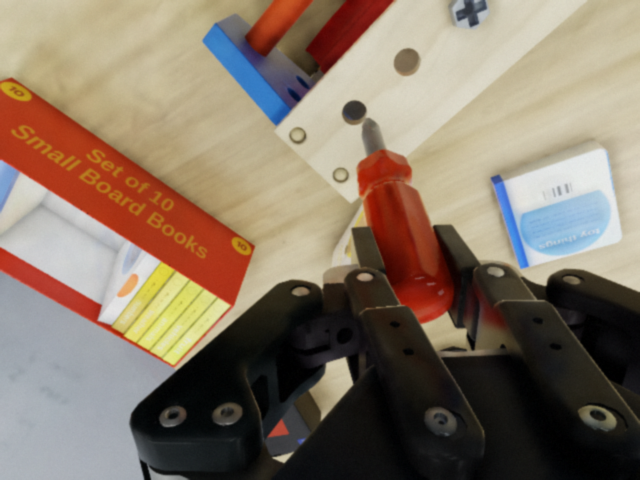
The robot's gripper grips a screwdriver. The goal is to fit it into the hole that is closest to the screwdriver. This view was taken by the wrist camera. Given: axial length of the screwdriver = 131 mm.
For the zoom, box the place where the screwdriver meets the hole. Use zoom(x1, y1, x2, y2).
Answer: zoom(320, 50, 420, 150)
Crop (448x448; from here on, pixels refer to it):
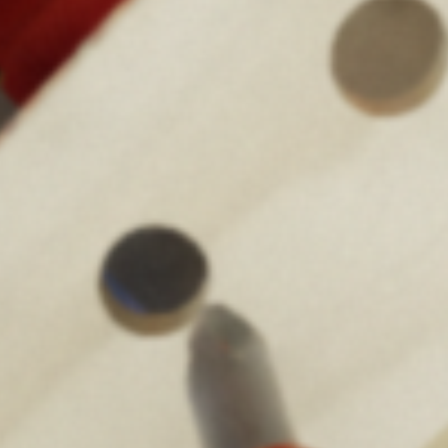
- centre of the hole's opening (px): (154, 281)
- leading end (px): (213, 317)
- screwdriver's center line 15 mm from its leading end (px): (229, 376)
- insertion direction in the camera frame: [0.07, -0.53, 0.85]
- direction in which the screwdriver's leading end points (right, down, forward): [-0.04, -0.65, 0.76]
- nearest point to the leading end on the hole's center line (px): (152, 355)
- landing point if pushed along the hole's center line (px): (210, 246)

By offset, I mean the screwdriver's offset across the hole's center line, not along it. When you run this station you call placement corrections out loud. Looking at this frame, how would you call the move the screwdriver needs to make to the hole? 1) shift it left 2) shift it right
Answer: 1

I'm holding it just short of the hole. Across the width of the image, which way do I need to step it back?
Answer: To the left.

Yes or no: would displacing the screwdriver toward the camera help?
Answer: No

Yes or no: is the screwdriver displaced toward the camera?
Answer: Yes

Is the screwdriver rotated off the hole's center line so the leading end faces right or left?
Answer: left

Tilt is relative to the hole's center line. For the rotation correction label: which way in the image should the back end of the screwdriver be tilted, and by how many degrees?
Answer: Left, 6°

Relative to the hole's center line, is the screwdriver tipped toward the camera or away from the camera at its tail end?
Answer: away
